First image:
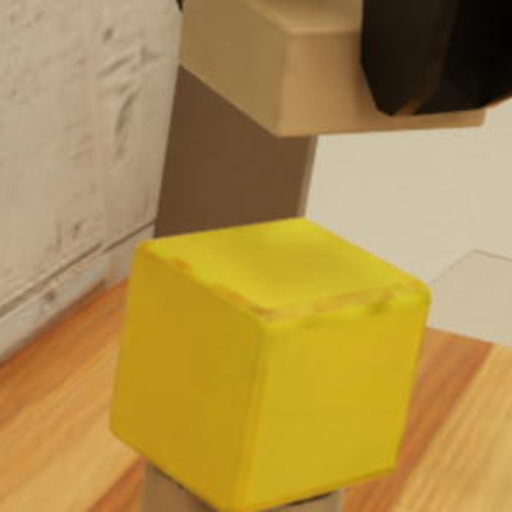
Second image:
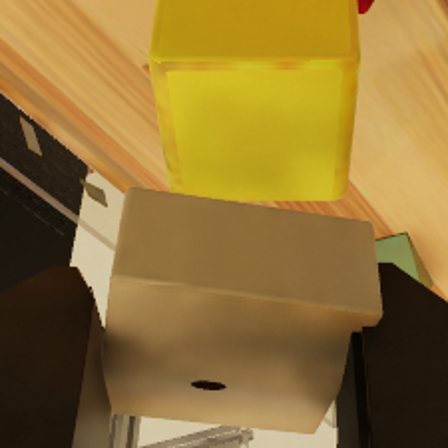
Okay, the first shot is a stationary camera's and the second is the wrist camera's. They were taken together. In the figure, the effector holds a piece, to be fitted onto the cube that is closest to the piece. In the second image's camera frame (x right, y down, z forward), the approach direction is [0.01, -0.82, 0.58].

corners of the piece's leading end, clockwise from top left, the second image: x=126, y=182, x=374, y=218, x=311, y=347, x=108, y=324
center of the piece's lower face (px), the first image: x=328, y=95
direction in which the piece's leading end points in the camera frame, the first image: [-0.15, 0.92, 0.37]
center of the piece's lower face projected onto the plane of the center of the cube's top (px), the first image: x=298, y=267
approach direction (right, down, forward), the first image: [-0.20, 0.92, 0.34]
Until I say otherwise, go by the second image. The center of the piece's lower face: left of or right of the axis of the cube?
left
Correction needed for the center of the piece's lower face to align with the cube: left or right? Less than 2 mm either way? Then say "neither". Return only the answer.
right
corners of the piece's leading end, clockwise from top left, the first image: x=175, y=63, x=373, y=58, x=485, y=128, x=276, y=139
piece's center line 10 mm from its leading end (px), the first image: x=337, y=20
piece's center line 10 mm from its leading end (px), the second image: x=229, y=340
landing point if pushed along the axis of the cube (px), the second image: x=237, y=140
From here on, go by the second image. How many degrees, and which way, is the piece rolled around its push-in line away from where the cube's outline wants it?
13° clockwise.
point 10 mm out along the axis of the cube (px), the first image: x=299, y=189
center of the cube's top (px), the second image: x=256, y=142
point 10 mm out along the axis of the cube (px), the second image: x=254, y=194
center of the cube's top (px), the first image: x=287, y=259
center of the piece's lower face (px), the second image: x=231, y=275
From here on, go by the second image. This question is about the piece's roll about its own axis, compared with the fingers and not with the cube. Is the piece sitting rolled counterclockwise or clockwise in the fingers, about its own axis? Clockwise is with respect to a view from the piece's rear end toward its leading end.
clockwise
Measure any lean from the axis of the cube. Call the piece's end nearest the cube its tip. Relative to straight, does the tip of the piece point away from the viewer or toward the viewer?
away
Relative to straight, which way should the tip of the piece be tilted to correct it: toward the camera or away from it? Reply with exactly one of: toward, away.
toward
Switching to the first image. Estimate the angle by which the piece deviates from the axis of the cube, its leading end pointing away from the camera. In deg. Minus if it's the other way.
1
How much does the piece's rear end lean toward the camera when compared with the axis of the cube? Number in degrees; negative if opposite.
1
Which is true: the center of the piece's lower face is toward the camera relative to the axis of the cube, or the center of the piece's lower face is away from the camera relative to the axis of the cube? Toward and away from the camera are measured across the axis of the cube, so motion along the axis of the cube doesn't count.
toward
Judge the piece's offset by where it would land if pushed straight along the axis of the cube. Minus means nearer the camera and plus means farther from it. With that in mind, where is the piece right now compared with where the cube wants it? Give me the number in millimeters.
-2.2 mm
